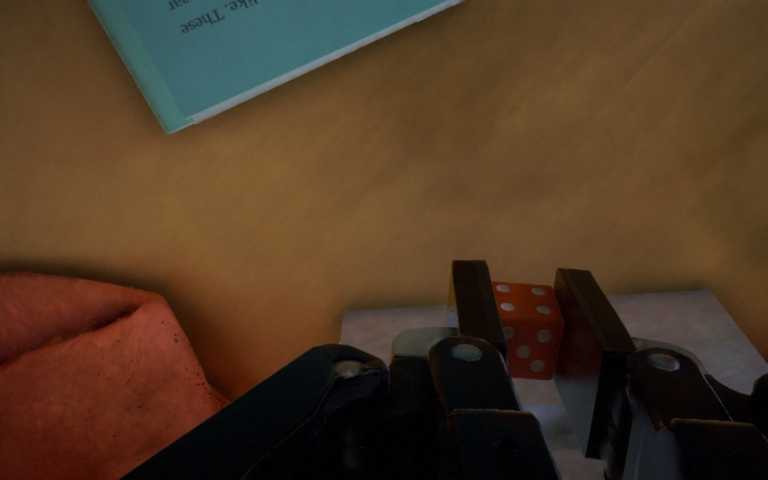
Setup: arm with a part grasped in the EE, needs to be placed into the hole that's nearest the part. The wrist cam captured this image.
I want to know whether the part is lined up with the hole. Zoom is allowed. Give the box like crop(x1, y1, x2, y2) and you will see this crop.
crop(400, 210, 670, 480)
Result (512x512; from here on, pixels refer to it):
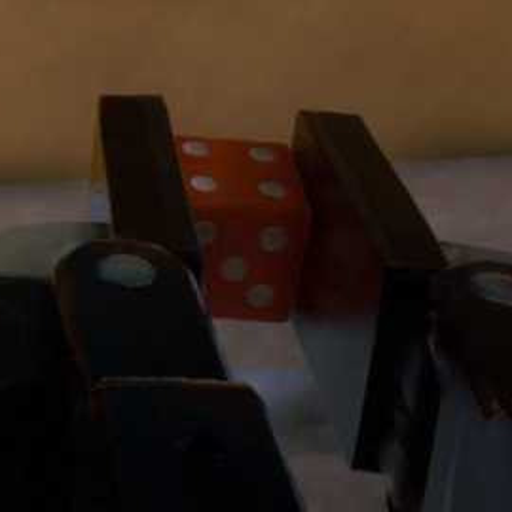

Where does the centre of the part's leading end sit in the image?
(213, 282)

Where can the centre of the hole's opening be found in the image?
(287, 410)

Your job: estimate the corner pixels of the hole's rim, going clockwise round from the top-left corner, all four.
(207, 372), (344, 364), (375, 452), (226, 460)

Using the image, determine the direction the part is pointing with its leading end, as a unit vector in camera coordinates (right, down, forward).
[-0.08, 0.89, 0.45]

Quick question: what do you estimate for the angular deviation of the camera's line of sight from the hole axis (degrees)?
53

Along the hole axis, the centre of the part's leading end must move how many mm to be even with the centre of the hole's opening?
16.7 mm

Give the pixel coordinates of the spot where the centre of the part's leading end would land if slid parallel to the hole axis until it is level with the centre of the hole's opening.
(214, 405)

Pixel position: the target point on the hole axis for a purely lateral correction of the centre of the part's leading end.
(289, 286)

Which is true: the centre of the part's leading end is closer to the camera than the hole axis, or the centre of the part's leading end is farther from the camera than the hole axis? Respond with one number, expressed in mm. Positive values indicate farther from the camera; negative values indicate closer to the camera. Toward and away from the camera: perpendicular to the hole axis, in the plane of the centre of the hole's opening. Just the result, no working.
0.4

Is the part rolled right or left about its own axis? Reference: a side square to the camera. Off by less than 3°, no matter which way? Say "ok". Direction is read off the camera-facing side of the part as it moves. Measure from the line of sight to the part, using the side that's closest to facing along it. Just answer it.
right

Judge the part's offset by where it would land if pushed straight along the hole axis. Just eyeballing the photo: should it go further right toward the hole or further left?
It should go further right.

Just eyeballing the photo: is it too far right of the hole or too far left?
It's too far left.
